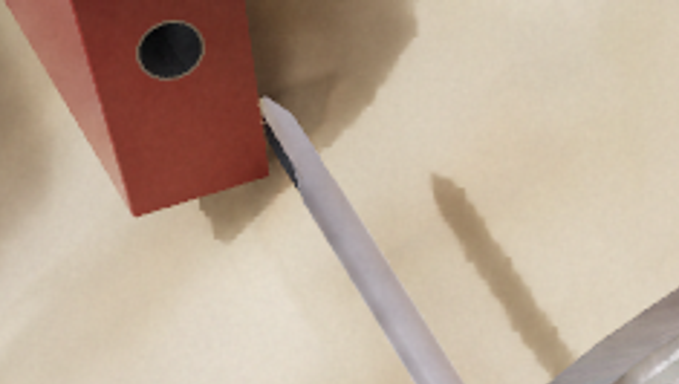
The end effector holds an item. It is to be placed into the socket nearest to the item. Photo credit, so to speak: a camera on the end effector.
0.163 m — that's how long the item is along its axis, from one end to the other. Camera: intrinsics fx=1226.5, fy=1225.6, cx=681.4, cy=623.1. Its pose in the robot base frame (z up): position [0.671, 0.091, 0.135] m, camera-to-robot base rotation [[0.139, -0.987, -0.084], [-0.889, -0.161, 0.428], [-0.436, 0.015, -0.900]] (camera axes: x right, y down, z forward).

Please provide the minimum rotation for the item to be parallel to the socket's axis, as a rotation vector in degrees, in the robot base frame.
[0, 0, 1]
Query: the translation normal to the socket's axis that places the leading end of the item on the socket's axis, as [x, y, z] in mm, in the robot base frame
[-5.1, 4.9, -0.7]
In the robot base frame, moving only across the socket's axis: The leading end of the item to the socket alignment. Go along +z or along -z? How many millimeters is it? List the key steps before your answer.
Move right ≈ -6.0 mm, along [0.64, -0.63, -0.44]
Move farther from the camera ≈ 3.8 mm, along [-0.32, 0.31, -0.90]
z: -6.0 × -0.44 + 3.8 × -0.9 = -0.8 mm
So: -z, 0.8 mm
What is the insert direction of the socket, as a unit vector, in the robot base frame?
[0.70, 0.72, 0.00]
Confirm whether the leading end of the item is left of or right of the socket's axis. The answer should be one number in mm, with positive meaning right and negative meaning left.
6.0
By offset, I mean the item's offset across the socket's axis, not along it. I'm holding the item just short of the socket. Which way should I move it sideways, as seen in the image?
Left.
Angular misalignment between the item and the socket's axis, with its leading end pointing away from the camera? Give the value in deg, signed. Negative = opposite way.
0
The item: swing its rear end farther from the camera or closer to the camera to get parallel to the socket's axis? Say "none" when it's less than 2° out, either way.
none
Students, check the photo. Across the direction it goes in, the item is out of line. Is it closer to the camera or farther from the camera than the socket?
Closer
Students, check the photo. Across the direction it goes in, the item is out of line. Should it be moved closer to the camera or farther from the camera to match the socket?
Farther
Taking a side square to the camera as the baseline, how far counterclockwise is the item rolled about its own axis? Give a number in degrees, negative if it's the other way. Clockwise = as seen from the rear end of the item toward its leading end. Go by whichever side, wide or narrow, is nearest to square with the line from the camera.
-22
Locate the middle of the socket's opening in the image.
[171, 50]
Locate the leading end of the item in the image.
[262, 99]
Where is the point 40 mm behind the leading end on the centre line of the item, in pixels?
[424, 358]
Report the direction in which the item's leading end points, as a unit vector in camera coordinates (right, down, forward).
[-0.53, -0.81, 0.25]
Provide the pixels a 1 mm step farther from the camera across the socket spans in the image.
6.9
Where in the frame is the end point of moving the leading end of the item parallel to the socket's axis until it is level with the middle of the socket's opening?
[199, 3]
